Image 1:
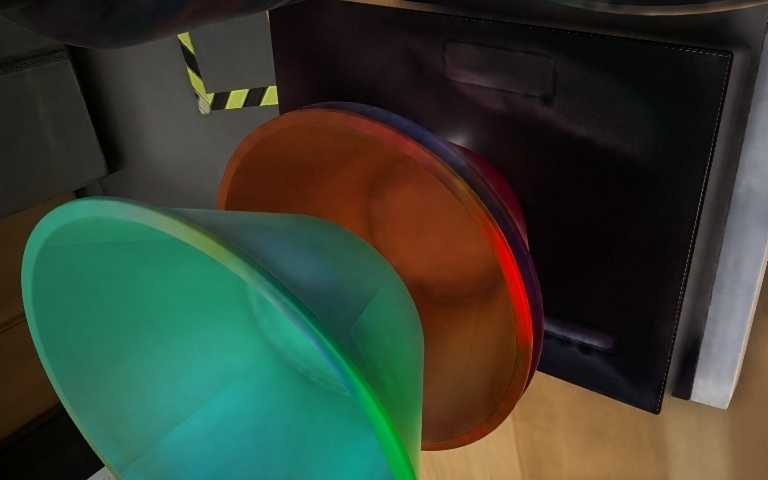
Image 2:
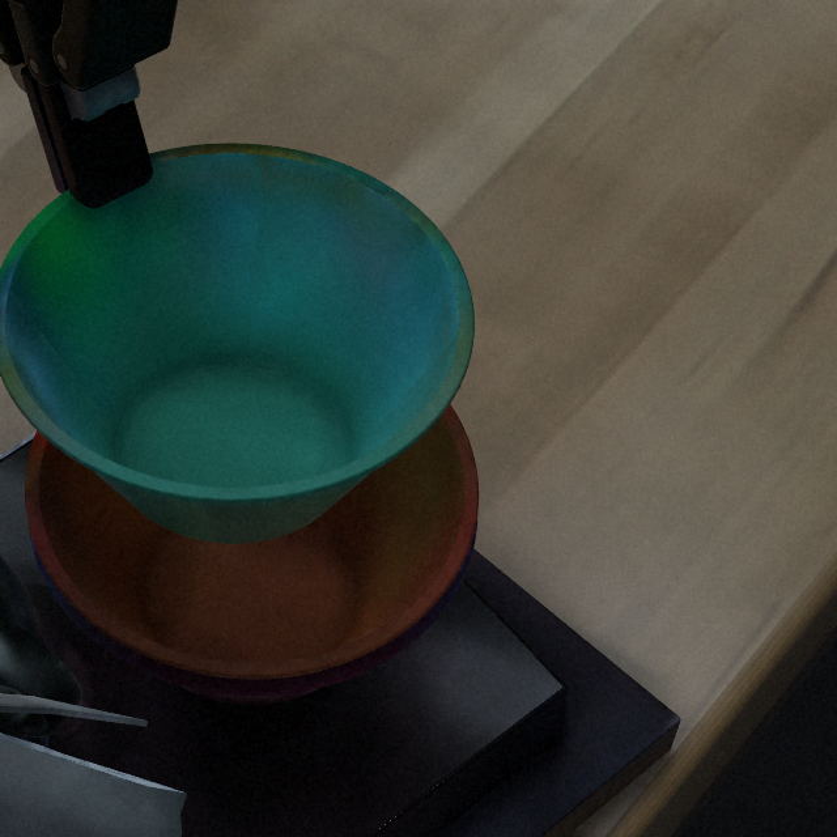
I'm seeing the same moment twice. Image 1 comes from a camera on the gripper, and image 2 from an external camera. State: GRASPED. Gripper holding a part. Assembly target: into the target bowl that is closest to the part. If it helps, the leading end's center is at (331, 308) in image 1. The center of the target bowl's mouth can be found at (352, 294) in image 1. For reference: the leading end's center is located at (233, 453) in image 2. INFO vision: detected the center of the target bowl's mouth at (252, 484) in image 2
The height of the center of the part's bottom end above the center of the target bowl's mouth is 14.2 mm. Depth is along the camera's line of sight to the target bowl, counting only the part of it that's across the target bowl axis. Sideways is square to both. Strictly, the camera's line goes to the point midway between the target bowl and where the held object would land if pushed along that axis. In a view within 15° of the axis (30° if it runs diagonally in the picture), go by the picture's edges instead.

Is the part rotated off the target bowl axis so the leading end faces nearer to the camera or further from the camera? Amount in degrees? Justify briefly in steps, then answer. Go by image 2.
If it were straight, the part would be seen about 36° from end-on
It's seen about 40° from end-on
Its back end leans 40 - 36 = 4° further from the camera, so its leading end points nearer to the camera
So: 4° nearer

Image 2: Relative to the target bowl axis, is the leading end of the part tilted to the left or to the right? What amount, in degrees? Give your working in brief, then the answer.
Leading end at (233, 453)
50 mm back along its center line: (233, 325)
If it were straight, that would be at (235, 334)
The difference has a component of 2.1 px to the left
At about 4.0 px/mm, that's 2.1 / 4.0 = 0.5 mm
Its back end leans asin(0.5 / 50) = 1° that way, so its leading end points to the right
So: 1° right

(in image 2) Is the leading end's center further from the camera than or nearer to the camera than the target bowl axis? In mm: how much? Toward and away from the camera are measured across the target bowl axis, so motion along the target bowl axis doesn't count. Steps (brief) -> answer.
Image 2: leading end at (233, 453), target bowl at (252, 484)
Image 1: leading end at (331, 308), target bowl at (352, 294)
Let g be the gap along the axis, d the offset away from image 2's camera, and s the offset to the right in image 2
s ≈ -5.4 mm
In image 2 it looks 7.9 mm out along the axis: 0.59 g + 0.81 d = 7.9
In image 1 it looks 7.2 mm out along the axis: 0.75 g - 0.03 d + 0.66 s = 7.2
Solving: g = 14.3 mm, d = -0.7 mm
So: 0.7 mm nearer
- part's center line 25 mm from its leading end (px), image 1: (280, 357)
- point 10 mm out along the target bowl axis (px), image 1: (333, 310)
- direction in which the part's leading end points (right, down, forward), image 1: [0.50, -0.46, 0.73]
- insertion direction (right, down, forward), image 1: [0.55, -0.42, 0.72]
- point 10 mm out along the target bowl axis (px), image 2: (253, 461)
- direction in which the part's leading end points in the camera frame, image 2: [-0.05, 0.65, 0.76]
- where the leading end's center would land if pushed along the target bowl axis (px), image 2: (232, 485)
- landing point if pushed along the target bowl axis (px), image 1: (359, 285)
